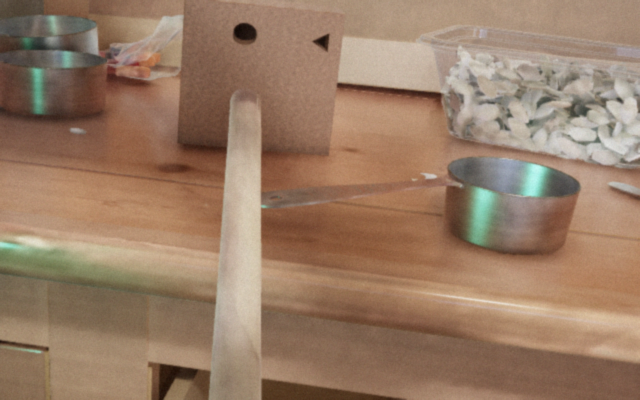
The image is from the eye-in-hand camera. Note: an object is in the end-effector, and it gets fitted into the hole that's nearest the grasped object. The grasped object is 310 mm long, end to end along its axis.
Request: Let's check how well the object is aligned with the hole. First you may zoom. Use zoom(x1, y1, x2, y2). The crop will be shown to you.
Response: zoom(180, 0, 330, 150)
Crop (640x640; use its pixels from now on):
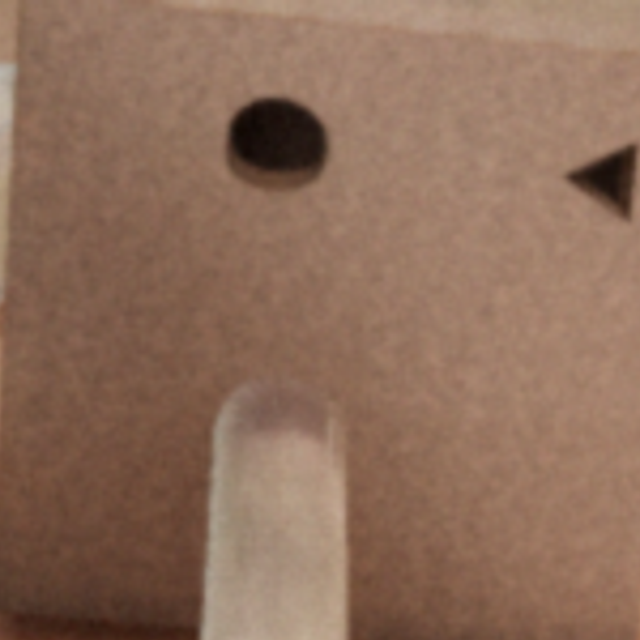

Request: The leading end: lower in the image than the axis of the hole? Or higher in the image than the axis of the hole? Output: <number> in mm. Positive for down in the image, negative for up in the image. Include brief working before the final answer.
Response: Leading end at (279, 419), hole at (276, 147)
Gap along the axis ≈ 154.6 mm
Pushed straight in, it lands at (297, 182)
Its miss has a component of 34.9 px down in the image
Scale that way ≈ 7.51 px/mm
Offset = 34.9 / 7.51 = 4.6 mm
So: +4.6

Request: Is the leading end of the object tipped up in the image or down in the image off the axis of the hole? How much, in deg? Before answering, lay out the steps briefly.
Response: Leading end at (279, 419)
20 mm back along its center line: (276, 531)
If it were straight, that would be at (275, 467)
The difference has a component of 66.1 px down in the image
At about 11.5 px/mm, that's 66.1 / 11.5 = 5.7 mm
Its tail end leans asin(5.7 / 20) = 17° that way, so its leading end points up in the image
So: Up, 17°
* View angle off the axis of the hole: 7°
